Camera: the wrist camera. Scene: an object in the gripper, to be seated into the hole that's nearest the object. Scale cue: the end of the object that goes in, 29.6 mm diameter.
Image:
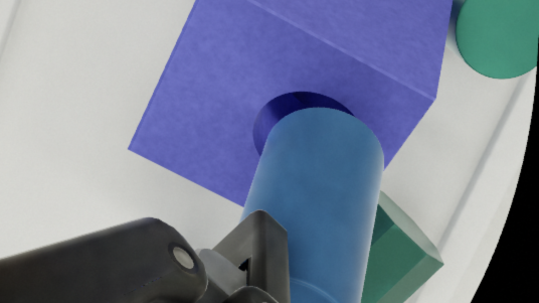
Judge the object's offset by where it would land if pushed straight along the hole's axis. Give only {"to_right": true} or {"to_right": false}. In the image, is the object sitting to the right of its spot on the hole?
{"to_right": true}

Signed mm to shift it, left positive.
5 mm

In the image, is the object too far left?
No

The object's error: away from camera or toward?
Toward the camera.

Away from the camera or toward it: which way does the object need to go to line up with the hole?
away
